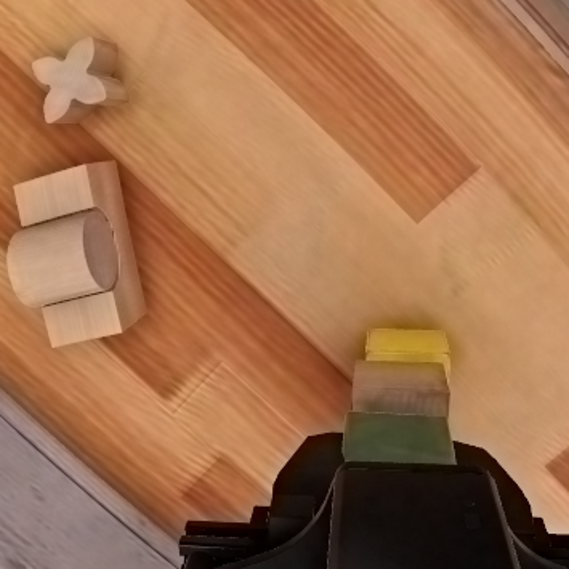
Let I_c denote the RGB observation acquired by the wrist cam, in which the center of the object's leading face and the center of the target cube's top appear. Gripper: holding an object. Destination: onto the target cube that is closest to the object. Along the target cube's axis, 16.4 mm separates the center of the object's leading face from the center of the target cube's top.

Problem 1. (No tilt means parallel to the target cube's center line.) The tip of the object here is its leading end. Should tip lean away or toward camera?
away

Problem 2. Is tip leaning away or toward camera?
toward

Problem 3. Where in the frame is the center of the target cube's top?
(399, 434)

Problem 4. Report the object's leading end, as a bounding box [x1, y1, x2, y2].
[341, 409, 448, 501]

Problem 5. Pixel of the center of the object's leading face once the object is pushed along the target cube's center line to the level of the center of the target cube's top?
(393, 434)
